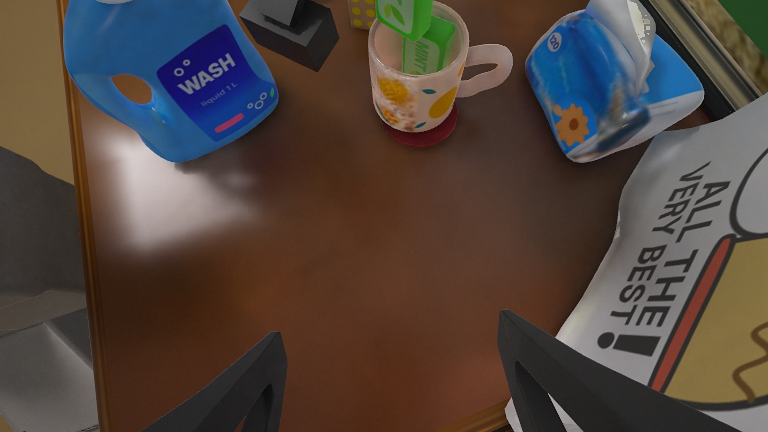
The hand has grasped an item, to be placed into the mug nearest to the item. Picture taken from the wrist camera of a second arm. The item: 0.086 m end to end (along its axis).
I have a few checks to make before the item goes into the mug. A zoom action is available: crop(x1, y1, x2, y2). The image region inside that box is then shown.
crop(270, 0, 470, 200)
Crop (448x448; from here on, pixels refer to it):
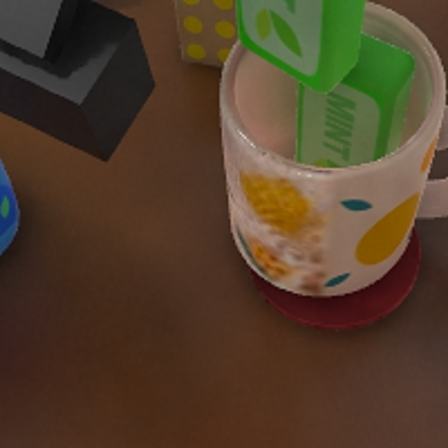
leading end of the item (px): [297, 56]
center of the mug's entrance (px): [333, 81]
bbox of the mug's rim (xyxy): [231, 2, 435, 167]
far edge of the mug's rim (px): [337, 2]
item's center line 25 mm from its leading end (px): [298, 3]
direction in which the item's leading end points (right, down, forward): [0.03, 0.28, 0.96]
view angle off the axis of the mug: 43.8°
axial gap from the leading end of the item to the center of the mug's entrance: 0.0054 m
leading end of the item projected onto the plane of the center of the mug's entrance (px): [296, 66]
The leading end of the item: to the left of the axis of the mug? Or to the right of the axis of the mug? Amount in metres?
left, 0.0155 m
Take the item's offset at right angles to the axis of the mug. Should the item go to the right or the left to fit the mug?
It should go to the right.
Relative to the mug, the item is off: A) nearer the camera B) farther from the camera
B
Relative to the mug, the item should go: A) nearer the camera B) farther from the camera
A
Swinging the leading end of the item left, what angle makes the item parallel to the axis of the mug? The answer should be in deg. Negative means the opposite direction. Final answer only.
0.1
